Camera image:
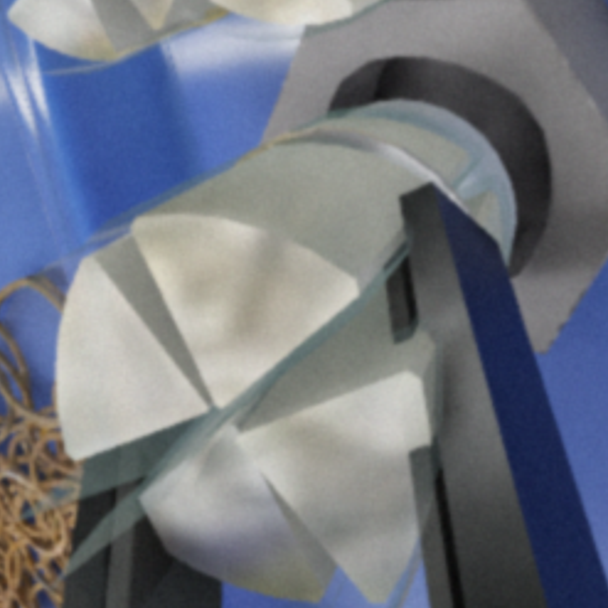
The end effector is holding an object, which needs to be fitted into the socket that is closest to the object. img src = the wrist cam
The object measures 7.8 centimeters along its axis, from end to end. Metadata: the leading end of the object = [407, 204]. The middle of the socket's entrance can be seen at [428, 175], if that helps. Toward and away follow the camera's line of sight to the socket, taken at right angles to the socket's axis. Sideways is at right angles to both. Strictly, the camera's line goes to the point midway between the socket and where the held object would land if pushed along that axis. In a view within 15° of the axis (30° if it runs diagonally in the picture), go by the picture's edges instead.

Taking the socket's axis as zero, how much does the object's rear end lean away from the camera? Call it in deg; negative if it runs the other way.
-10

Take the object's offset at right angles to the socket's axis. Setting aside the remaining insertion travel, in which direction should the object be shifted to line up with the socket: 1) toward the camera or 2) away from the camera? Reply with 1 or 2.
1

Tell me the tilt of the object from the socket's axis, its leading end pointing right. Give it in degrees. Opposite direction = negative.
-1
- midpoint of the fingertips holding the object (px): [294, 295]
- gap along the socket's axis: 5.0 mm
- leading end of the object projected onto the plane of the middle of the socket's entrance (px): [418, 192]
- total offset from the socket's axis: 4.0 mm
